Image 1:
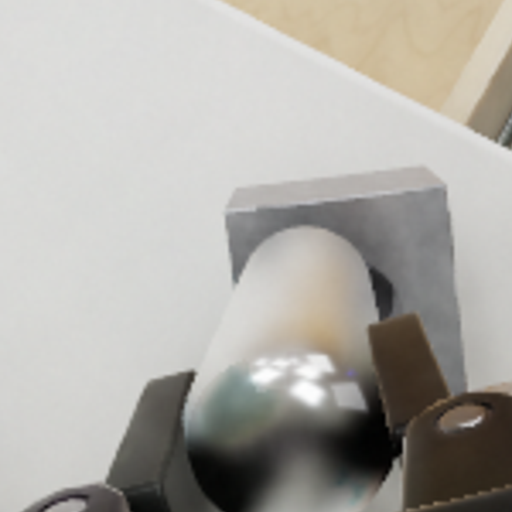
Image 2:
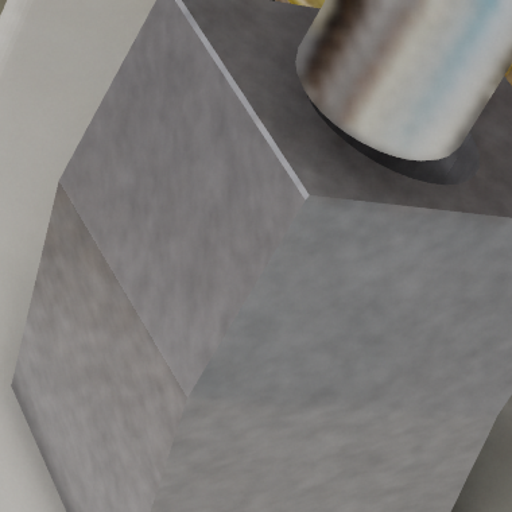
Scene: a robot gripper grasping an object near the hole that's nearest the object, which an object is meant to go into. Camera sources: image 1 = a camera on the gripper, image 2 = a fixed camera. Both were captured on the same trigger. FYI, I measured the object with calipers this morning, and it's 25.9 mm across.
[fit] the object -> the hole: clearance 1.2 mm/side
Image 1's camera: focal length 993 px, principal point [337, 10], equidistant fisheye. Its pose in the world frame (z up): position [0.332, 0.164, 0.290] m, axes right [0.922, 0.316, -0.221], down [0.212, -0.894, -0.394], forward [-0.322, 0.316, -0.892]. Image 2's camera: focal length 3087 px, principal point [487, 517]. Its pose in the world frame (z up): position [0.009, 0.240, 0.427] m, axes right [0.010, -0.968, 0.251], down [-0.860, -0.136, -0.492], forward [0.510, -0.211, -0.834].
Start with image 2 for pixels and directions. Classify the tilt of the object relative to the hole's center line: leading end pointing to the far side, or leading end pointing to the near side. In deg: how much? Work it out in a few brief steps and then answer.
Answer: Leading end at [375, 104]
10 mm back along its center line: [408, 48]
If it were straight, that would be at [409, 47]
The difference has a component of 1.1 px to the near side
At about 3.11 px/mm, that's 1.1 / 3.11 = 0.4 mm
Its tail end leans asin(0.4 / 10) = 2° that way, so its leading end points to the far side
Answer: 2 degrees to the far side
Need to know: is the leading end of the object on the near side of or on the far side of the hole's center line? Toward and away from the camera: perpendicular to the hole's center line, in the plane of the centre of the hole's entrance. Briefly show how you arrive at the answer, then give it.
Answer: Image 2: leading end at [375, 104], hole at [392, 119]
Image 1: leading end at [306, 288], hole at [336, 322]
Let g be the gap along the axis, d the offset away from image 2's camera, and s the offset to the right in image 2
s ≈ -3.1 mm
In image 2 it looks 0.5 mm out along the axis: 0.9 g + 0.44 d = 0.5
In image 1 it looks -5.1 mm across the axis (right is positive): 0.7 d - 0.71 s = -5.1
Solving: g = 5.7 mm, d = -10.4 mm
Answer: near side
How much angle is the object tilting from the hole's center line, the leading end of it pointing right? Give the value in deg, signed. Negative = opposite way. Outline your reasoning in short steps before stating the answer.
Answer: Leading end at [375, 104]
10 mm back along its center line: [408, 48]
If it were straight, that would be at [409, 47]
The difference has a component of 0.0 px right
At about 7.38 px/mm, that's 0.0 / 7.38 = 0.0 mm
Its tail end leans asin(0.0 / 10) = 0° that way
Answer: 0
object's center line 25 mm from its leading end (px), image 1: [303, 317]
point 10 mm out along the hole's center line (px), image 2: [425, 64]
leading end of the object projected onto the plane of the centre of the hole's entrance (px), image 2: [356, 135]
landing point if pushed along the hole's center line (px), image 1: [306, 281]
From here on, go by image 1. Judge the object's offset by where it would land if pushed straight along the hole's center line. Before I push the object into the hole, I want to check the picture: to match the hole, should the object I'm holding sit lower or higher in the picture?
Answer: lower
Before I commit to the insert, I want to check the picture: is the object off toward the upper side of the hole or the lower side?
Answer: It's off toward the upper side in the picture.
